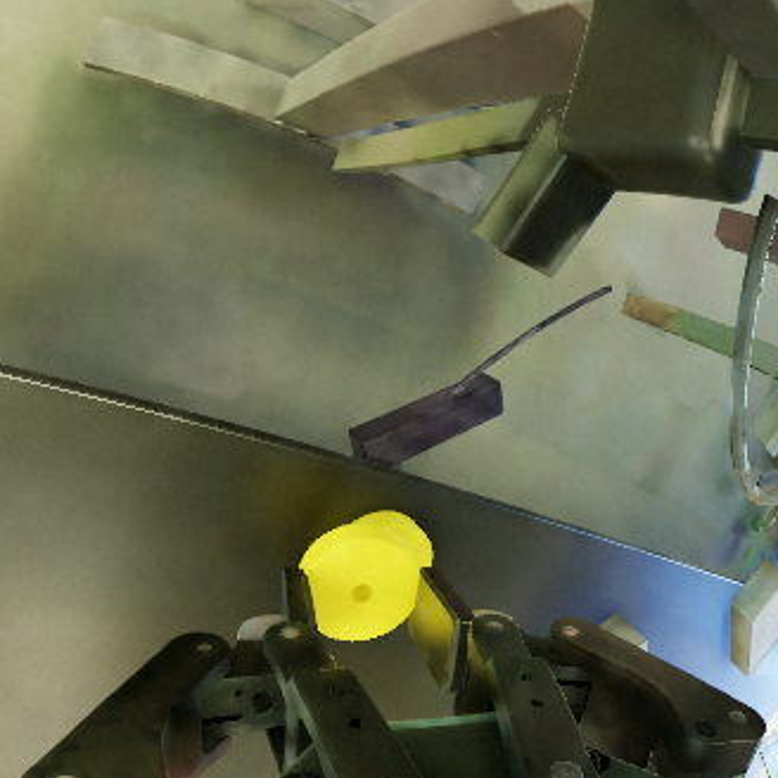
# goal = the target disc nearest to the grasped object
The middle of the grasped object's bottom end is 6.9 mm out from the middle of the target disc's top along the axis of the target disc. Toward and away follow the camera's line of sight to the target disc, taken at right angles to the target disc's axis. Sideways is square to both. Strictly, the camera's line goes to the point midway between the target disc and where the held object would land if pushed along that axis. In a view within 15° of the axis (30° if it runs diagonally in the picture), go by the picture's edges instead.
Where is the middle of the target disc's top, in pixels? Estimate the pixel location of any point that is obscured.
[386, 573]
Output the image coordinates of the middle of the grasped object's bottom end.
[355, 574]
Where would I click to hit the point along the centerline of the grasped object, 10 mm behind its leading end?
[361, 592]
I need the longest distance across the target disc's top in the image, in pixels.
108
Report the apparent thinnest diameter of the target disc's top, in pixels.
75
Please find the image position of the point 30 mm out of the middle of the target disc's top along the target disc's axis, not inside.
[428, 631]
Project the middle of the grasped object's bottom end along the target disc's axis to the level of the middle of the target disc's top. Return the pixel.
[347, 561]
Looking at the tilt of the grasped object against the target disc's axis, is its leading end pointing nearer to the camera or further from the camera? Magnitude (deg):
11° further
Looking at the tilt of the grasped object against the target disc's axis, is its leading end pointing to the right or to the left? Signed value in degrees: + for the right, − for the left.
8
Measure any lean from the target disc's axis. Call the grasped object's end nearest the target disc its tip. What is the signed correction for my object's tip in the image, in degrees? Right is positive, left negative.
-8°
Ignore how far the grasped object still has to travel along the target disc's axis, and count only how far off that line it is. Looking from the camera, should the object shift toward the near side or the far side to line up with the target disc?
Far side
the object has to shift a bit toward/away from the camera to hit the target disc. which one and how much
away, 14.5 mm
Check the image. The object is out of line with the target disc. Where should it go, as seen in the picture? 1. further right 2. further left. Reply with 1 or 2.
1
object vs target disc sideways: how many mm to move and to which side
8.2 mm, right
